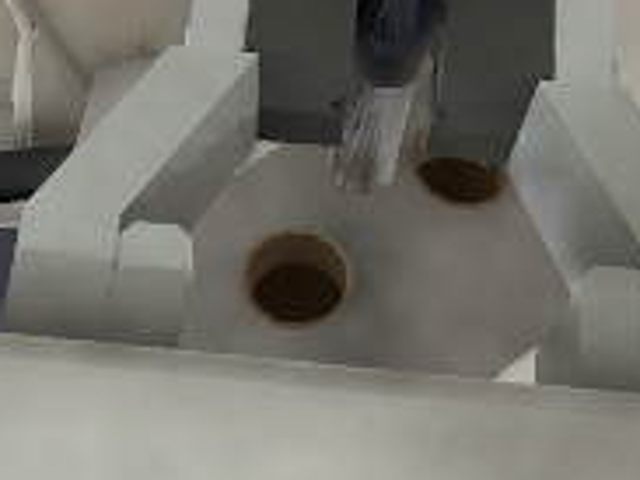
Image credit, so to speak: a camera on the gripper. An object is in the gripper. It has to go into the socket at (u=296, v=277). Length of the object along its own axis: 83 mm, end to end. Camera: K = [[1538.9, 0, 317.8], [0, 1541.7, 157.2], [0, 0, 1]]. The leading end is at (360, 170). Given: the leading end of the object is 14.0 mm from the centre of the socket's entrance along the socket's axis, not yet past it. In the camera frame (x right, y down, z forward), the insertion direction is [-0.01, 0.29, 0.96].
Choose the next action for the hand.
Swing the object's back end 7.8° down in the image, pivoting on its leading end. Shift the object 8 mm left and 10 mm down in the image. Then slide it straight in.
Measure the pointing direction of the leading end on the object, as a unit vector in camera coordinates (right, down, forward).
[-0.03, 0.42, 0.91]
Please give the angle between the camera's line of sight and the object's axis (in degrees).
24.4
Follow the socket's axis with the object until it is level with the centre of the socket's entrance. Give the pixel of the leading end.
(357, 200)
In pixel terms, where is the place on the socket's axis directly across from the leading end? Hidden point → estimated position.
(295, 252)
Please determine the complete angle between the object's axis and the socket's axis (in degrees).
7.9
